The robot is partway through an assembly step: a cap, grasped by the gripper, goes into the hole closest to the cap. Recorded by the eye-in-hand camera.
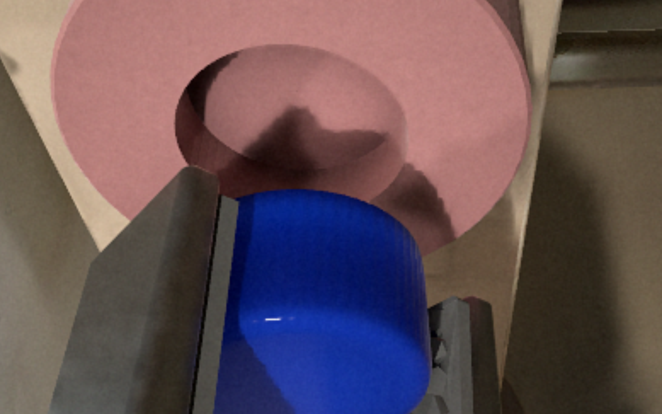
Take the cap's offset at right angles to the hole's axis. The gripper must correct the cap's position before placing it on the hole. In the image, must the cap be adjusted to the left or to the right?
To the left
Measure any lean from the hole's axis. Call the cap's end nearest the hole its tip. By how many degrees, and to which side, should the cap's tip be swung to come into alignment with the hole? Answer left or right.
4 degrees, right
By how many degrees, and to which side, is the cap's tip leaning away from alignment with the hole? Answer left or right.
4 degrees, left
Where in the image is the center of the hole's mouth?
(291, 141)
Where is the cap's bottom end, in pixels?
(297, 274)
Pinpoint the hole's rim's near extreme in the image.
(299, 45)
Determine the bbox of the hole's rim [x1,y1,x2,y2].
[174, 44, 408, 218]
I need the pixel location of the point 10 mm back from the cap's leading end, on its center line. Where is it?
(297, 342)
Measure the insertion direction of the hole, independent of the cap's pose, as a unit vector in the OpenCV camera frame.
[0.04, -0.83, 0.56]
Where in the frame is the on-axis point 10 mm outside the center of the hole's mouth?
(286, 195)
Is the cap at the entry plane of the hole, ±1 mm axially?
No
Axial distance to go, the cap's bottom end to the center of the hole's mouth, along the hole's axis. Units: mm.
21.2 mm
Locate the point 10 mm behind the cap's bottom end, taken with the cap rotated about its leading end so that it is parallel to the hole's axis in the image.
(292, 341)
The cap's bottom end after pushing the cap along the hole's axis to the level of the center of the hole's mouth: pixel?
(308, 153)
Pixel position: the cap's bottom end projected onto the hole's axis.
(279, 263)
